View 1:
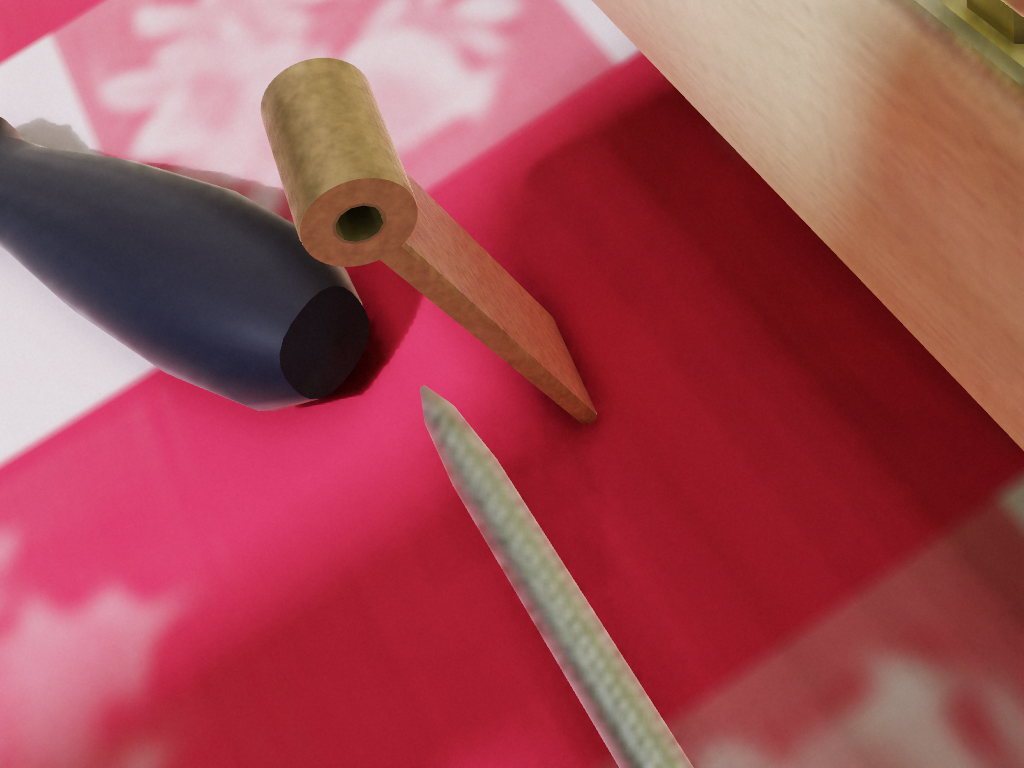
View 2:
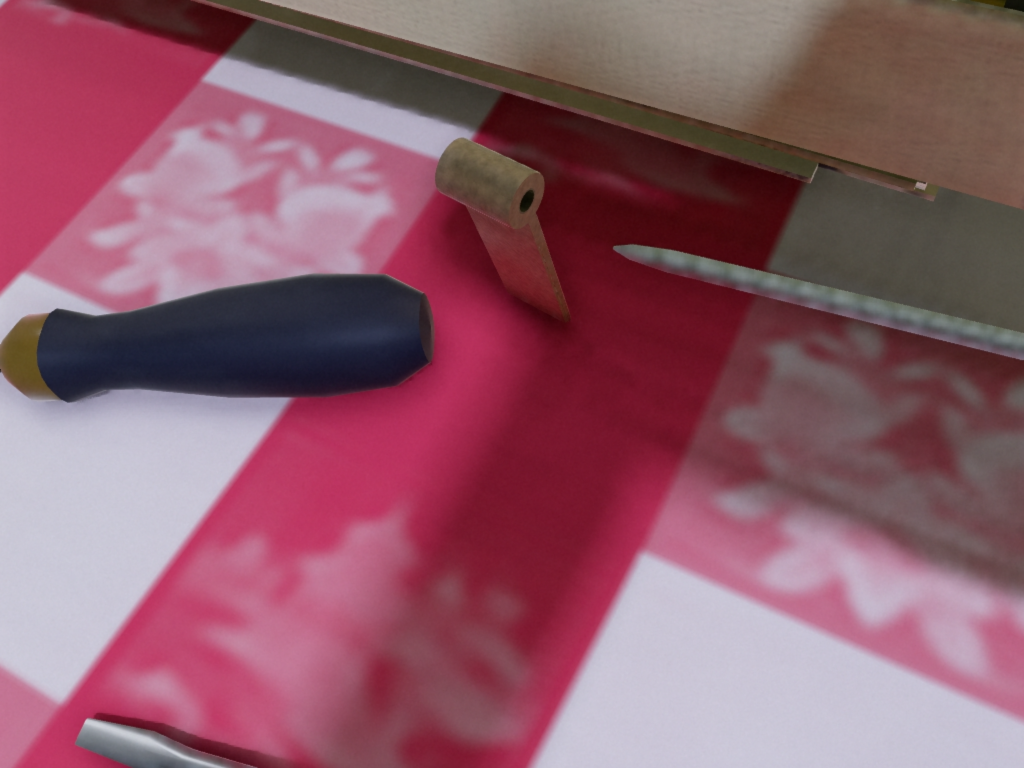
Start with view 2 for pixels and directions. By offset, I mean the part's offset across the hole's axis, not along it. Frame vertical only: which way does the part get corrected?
Toward the top
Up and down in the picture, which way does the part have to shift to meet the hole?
Up
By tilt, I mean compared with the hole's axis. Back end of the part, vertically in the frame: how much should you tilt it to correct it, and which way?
11°, down
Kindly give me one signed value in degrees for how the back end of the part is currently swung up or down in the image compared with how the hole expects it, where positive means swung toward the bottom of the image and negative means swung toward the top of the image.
-11°
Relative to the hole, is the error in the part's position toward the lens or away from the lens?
Away from the lens
